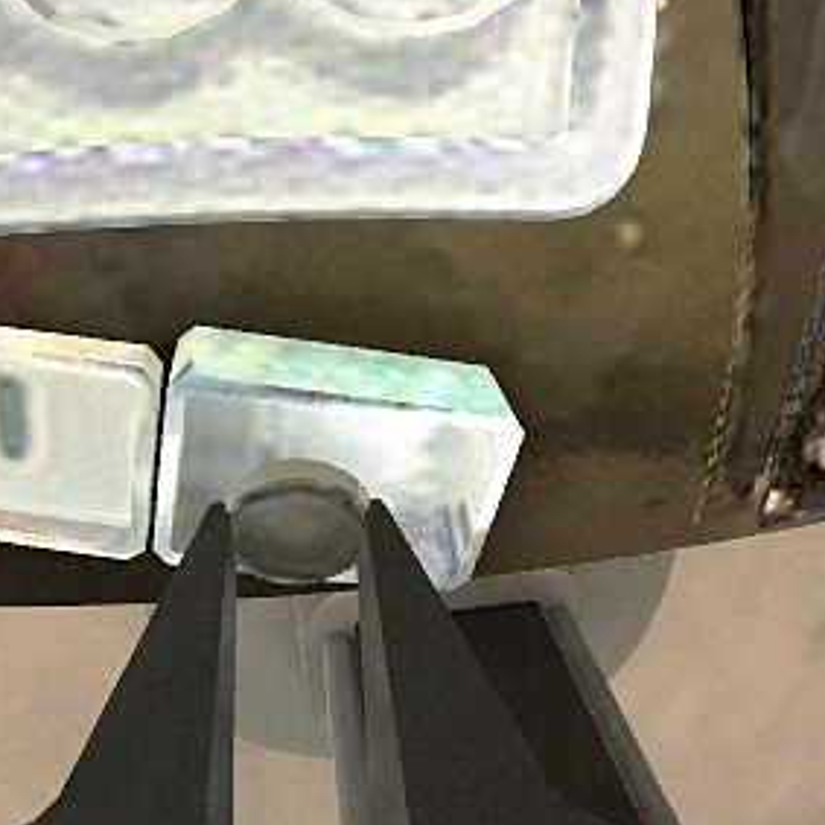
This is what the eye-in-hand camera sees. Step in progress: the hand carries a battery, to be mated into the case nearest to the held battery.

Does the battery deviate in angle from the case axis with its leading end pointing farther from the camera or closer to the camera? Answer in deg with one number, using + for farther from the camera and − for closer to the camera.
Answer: -7.6
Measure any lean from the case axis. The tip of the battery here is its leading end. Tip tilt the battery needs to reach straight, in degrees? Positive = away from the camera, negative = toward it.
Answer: +7.6°
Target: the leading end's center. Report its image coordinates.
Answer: (297, 508)
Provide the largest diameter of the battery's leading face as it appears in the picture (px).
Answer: 149 px
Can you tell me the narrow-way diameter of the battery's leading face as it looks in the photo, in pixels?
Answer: 105 px
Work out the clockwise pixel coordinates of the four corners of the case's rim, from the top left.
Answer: (185, 389), (509, 430), (455, 579), (168, 552)
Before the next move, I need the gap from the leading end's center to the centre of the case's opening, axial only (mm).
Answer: 1 mm
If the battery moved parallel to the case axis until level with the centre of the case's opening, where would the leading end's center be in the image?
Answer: (296, 498)
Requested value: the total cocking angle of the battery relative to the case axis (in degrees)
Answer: 7.9 degrees
